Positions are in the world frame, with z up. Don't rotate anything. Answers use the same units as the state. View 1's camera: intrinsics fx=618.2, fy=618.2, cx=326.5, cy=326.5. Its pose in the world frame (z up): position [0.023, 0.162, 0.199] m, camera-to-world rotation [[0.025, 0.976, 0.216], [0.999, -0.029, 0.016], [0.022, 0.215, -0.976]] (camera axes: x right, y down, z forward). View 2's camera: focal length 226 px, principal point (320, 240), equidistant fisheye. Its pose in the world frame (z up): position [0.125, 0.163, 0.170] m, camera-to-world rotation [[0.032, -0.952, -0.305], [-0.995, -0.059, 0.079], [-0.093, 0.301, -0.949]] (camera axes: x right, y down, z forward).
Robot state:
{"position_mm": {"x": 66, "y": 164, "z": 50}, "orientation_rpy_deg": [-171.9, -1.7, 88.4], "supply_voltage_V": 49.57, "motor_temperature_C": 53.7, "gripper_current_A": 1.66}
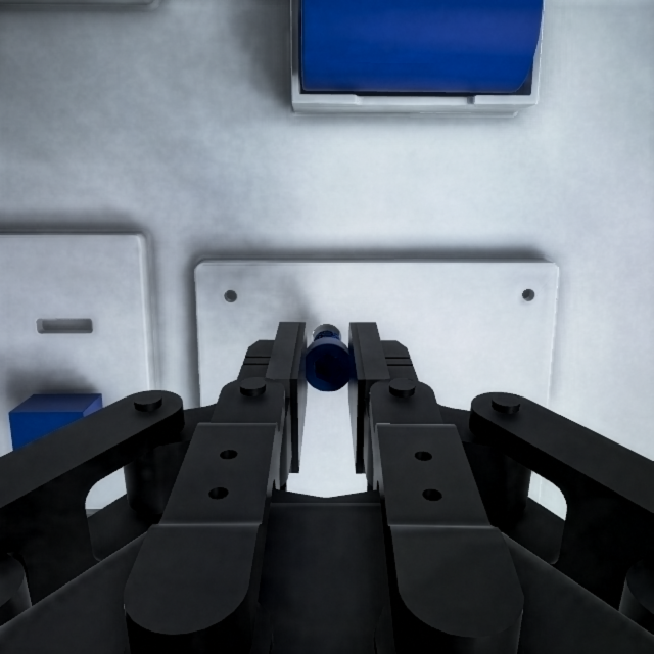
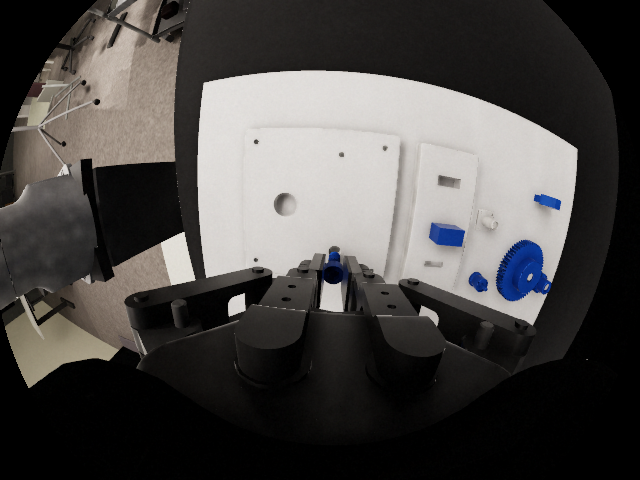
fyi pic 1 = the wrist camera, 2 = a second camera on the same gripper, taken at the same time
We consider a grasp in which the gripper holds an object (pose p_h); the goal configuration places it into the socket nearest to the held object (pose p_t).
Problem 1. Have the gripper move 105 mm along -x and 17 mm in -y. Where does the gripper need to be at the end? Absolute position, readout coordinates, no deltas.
{"x": -39, "y": 147, "z": 50}

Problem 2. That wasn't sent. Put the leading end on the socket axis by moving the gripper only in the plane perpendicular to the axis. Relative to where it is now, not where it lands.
{"x": 0, "y": 0, "z": 0}

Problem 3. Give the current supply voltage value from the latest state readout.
49.57 V
